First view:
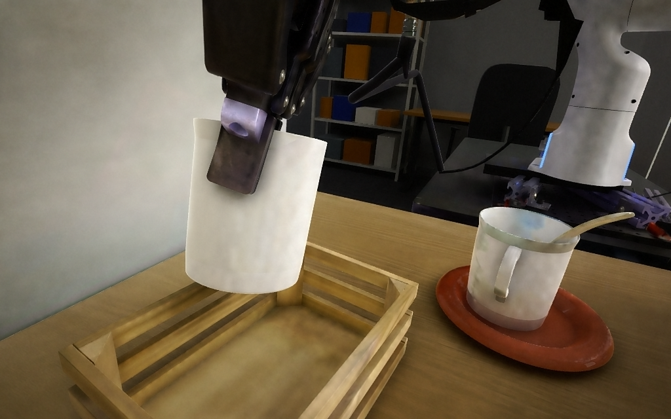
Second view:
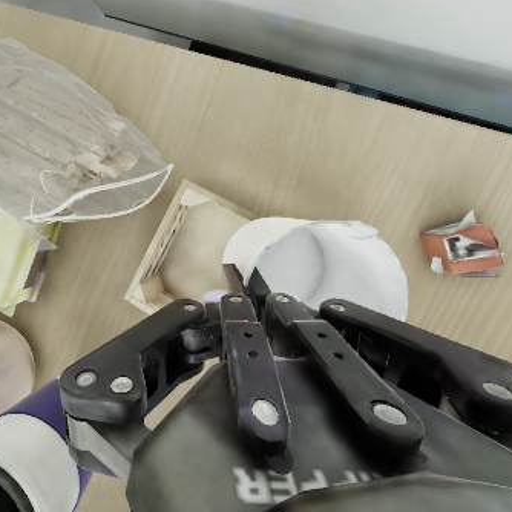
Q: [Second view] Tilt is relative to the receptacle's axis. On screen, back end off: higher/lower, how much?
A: Lower, 4°
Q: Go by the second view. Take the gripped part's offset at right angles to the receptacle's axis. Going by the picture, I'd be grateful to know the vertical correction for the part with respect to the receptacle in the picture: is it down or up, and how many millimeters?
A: Down, 23.3 mm
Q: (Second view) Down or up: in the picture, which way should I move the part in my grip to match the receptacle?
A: down
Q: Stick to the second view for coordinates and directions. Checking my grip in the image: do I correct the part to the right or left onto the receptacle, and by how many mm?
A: Left, 18.3 mm
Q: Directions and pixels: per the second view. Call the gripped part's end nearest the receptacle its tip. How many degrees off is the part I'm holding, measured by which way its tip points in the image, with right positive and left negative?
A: -13°
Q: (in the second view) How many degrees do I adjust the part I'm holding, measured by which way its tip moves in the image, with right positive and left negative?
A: 13°
